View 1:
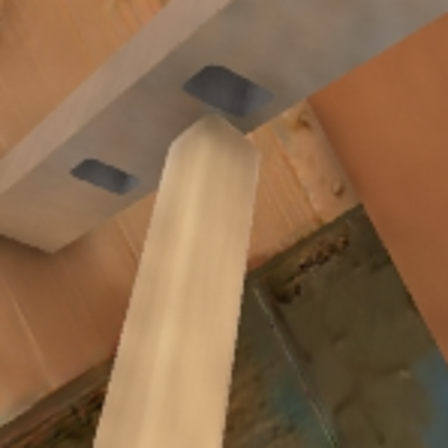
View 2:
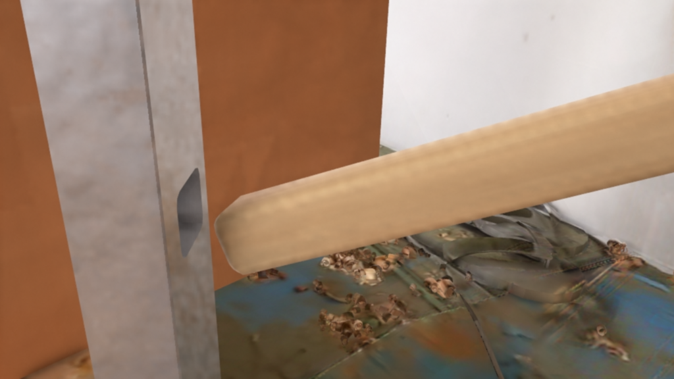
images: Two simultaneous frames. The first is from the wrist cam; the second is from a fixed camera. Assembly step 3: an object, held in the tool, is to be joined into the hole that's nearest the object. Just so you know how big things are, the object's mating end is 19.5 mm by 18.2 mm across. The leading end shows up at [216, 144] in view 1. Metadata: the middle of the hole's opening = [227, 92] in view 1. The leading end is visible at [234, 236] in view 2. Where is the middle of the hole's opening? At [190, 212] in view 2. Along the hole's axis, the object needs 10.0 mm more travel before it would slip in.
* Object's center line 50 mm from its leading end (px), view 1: [188, 288]
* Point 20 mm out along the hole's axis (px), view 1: [210, 159]
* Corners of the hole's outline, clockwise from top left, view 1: [176, 88], [212, 61], [279, 95], [241, 119]
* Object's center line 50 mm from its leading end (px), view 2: [406, 191]
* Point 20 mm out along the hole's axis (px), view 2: [266, 216]
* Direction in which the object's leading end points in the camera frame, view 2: [-0.91, 0.25, 0.33]
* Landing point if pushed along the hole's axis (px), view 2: [198, 234]
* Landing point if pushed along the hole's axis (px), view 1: [224, 111]

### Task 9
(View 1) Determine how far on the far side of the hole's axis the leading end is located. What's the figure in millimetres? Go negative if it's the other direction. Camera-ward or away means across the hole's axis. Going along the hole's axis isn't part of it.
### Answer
10.6

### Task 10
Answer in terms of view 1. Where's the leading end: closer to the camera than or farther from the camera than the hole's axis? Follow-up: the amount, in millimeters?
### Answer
Farther, 10.6 mm

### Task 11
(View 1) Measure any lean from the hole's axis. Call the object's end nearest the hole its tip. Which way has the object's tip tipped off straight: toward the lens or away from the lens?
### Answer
Away from the lens, by 24°.

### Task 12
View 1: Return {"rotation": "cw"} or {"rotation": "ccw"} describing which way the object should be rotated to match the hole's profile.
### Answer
{"rotation": "ccw"}

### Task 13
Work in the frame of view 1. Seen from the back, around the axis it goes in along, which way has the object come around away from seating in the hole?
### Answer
Clockwise

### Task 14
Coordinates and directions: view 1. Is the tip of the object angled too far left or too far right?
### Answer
Too far left
